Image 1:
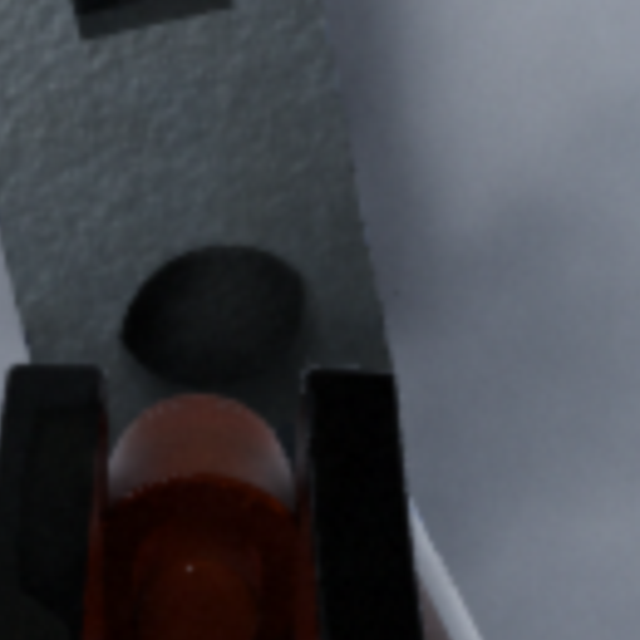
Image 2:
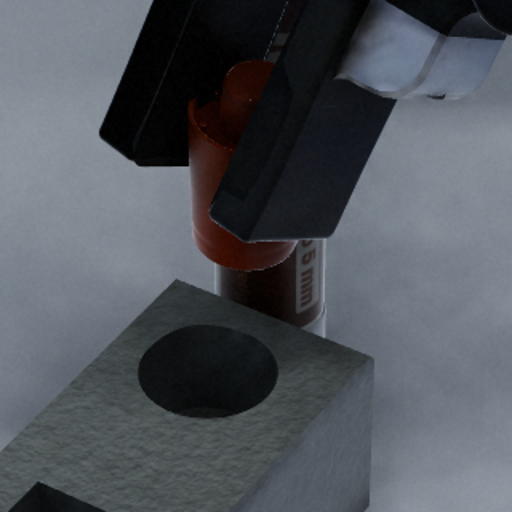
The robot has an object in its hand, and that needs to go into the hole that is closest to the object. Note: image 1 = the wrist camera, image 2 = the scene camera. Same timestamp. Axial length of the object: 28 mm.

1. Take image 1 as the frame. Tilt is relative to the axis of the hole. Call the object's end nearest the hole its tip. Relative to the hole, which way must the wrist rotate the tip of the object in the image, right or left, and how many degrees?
Left, 5 degrees
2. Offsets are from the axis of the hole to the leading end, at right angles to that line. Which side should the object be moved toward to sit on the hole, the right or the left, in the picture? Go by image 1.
right
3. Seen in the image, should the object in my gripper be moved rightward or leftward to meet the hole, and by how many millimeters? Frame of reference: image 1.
Rightward, 5.8 mm
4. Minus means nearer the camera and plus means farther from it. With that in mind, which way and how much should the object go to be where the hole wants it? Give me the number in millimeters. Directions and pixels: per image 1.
-0.9 mm
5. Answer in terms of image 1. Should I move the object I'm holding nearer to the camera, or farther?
I should move it nearer.
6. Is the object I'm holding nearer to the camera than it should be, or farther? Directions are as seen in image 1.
It's farther than it should be.
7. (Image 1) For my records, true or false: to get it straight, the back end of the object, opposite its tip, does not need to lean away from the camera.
False
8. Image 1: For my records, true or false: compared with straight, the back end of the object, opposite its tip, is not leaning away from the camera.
True
